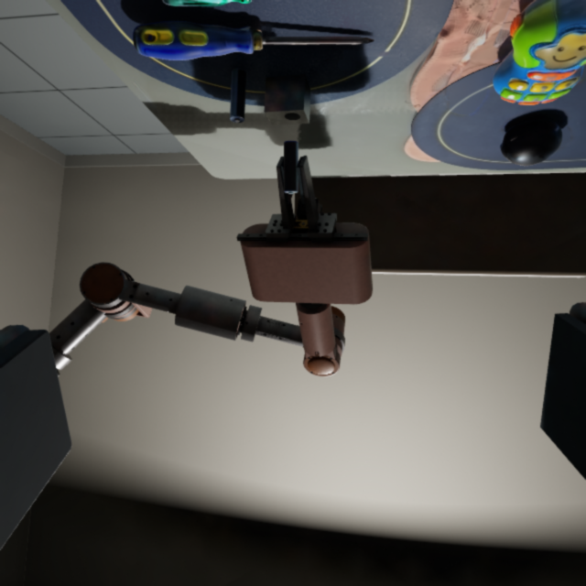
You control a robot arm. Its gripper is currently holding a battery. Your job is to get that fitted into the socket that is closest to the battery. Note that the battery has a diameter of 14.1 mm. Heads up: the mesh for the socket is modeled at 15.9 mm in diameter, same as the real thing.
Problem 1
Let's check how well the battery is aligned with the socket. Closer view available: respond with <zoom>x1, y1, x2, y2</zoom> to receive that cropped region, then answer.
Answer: <zoom>240, 60, 370, 190</zoom>
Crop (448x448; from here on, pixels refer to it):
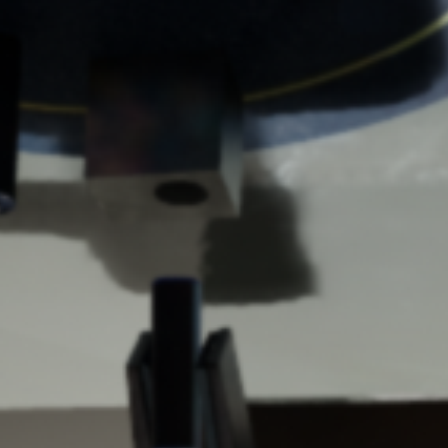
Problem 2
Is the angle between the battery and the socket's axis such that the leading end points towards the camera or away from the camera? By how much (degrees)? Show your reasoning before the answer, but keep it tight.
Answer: If it were straight, the battery would be seen about 67° from end-on
It's seen about 78° from end-on
Its back end leans 78 - 67 = 11° away from the camera, so its leading end points towards the camera
Final answer: Towards, 11 degrees
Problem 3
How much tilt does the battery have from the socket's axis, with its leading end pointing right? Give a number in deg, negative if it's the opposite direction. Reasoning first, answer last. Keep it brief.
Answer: Leading end at (176, 280)
30 mm back along its center line: (176, 387)
If it were straight, that would be at (171, 382)
The difference has a component of 4.8 px right
At about 3.5 px/mm, that's 4.8 / 3.5 = 1.4 mm
Its back end leans asin(1.4 / 30) = 3° that way, so its leading end points left
Final answer: -3
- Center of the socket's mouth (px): (181, 193)
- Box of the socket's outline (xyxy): [153, 180, 208, 206]
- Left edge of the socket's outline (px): (153, 192)
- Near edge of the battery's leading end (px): (176, 275)
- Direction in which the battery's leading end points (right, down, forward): [0.00, -1.00, -0.10]
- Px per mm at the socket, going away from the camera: 1.6
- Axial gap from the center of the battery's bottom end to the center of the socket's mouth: 27.2 mm
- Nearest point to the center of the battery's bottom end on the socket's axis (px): (176, 284)
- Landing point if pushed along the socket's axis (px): (180, 189)
